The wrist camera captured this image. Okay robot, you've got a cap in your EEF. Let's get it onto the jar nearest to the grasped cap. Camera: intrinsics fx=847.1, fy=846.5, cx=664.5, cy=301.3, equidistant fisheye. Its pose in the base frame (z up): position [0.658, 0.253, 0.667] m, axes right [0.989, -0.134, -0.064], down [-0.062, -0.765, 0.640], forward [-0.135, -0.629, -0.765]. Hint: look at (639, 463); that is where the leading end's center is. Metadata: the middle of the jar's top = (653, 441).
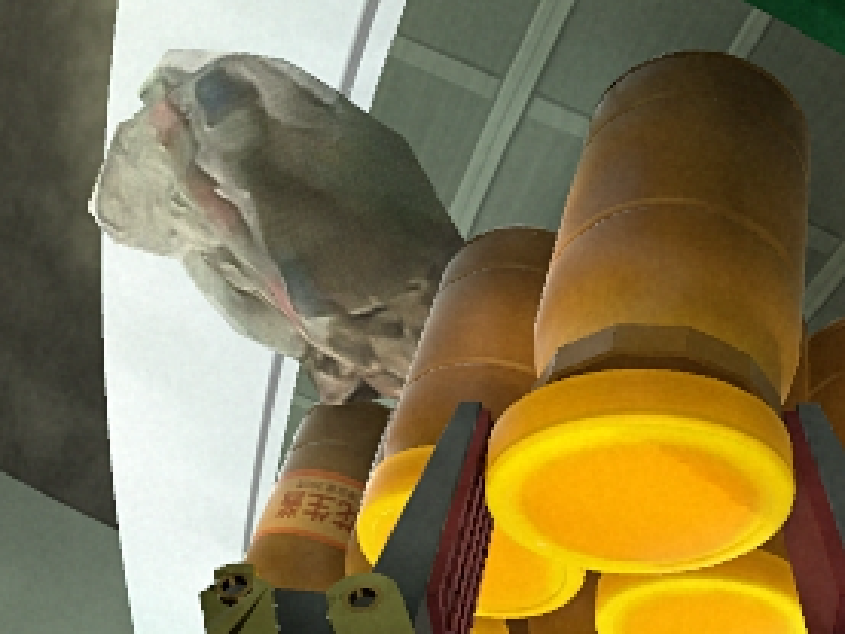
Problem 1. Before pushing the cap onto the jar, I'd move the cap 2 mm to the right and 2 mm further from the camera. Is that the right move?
No. Swing the cap's tail end 5° to the left and 6° nearer to the camera, pivoting on its leading end. Then make that move, and slide it straight on.

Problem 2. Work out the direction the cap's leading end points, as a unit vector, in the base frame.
[-0.07, 0.13, -0.99]

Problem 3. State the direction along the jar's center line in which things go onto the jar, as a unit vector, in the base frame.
[0.00, 0.00, -1.00]

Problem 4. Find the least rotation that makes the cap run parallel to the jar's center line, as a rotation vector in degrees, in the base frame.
[-7, -4, 0]

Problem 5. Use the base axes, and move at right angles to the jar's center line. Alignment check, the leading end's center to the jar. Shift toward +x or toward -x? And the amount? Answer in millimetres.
+x, 2 mm
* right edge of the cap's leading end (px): (789, 465)
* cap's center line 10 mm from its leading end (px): (640, 507)
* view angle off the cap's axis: 58°
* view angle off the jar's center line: 50°
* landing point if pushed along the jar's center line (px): (643, 434)
